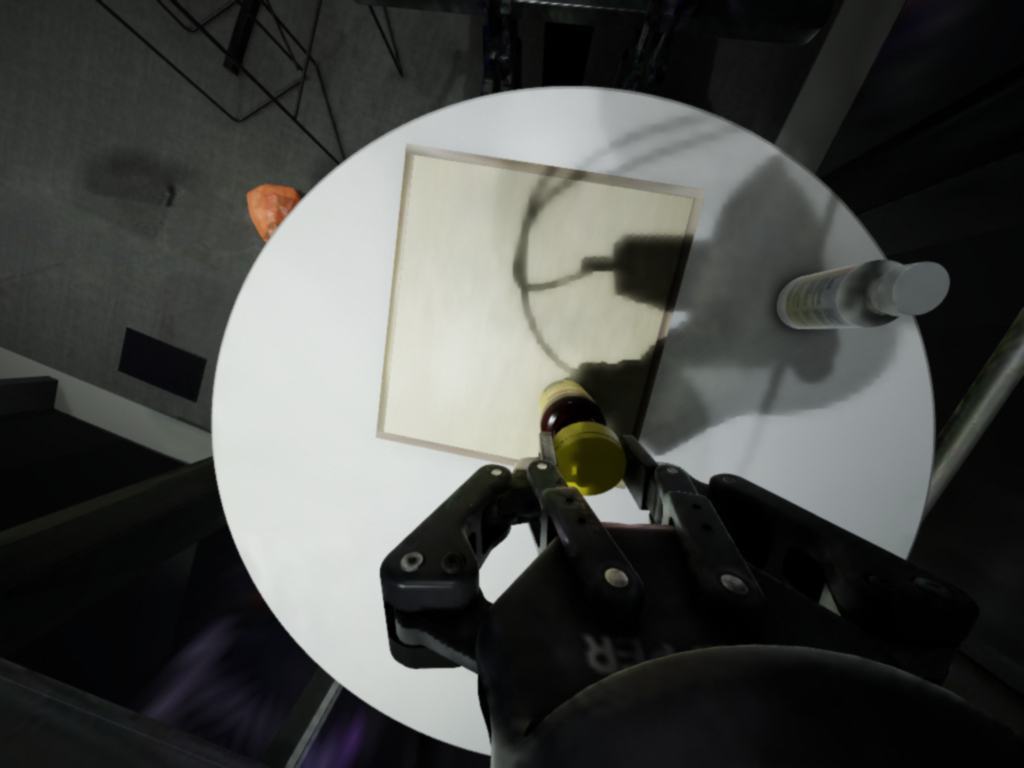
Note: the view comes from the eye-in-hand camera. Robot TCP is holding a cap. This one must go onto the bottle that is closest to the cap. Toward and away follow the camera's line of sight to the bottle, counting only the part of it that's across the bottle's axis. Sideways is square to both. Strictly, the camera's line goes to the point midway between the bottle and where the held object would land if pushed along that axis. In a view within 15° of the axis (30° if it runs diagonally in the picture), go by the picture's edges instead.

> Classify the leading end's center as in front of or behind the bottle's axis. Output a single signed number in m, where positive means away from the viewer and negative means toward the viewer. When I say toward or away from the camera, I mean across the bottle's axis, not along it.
-0.006

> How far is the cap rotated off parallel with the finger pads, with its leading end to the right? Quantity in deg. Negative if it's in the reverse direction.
0

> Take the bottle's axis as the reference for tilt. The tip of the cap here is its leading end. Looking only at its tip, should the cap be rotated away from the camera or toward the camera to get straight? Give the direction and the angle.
Away from the camera, 14°

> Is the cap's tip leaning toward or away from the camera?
It's leaning toward the camera.
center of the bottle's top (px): [577, 437]
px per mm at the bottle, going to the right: 1.4
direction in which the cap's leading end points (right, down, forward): [0.05, -0.41, 0.91]
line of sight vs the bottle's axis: 21°
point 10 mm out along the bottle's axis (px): [579, 442]
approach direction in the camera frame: [0.08, -0.16, 0.98]
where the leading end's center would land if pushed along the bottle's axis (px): [574, 429]
